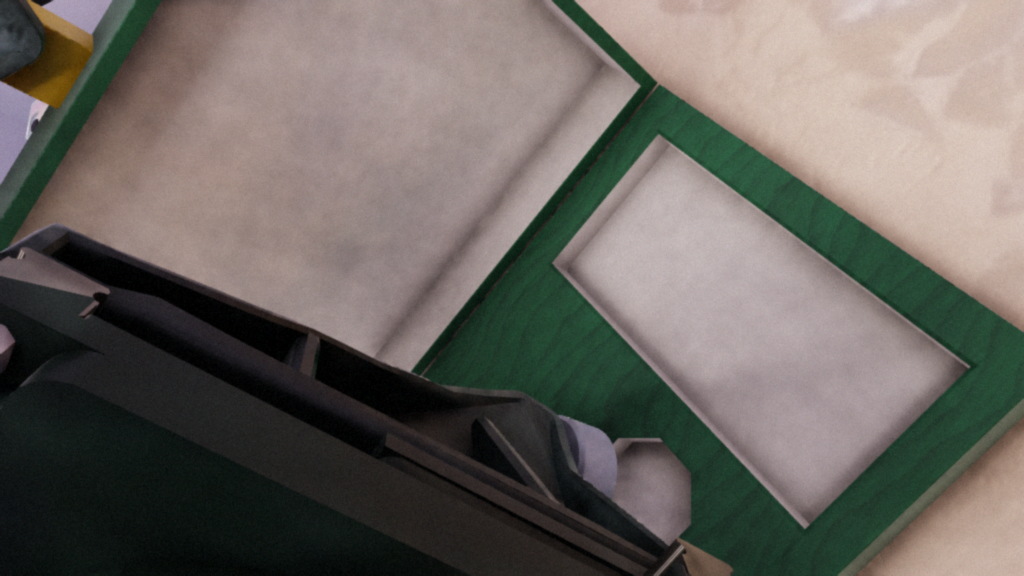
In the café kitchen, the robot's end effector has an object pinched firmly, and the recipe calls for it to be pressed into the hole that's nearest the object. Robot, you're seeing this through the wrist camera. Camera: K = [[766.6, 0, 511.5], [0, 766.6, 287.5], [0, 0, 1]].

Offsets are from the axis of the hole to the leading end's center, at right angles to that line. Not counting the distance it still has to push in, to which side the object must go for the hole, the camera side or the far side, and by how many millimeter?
To the camera side, 9.2 mm.

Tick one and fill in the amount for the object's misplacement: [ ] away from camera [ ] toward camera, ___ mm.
Away from camera, 9.2 mm

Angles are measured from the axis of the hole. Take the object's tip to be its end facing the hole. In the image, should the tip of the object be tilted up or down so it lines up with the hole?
up

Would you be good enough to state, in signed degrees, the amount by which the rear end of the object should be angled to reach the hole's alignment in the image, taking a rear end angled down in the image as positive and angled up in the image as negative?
+7°

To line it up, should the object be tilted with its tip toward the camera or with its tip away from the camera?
Tilt it 16° with its tip away from the camera.

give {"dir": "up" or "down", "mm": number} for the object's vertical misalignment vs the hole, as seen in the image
{"dir": "up", "mm": 2.3}

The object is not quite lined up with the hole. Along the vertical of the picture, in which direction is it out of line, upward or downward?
Upward

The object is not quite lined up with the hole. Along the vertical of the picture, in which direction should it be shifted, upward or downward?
Downward
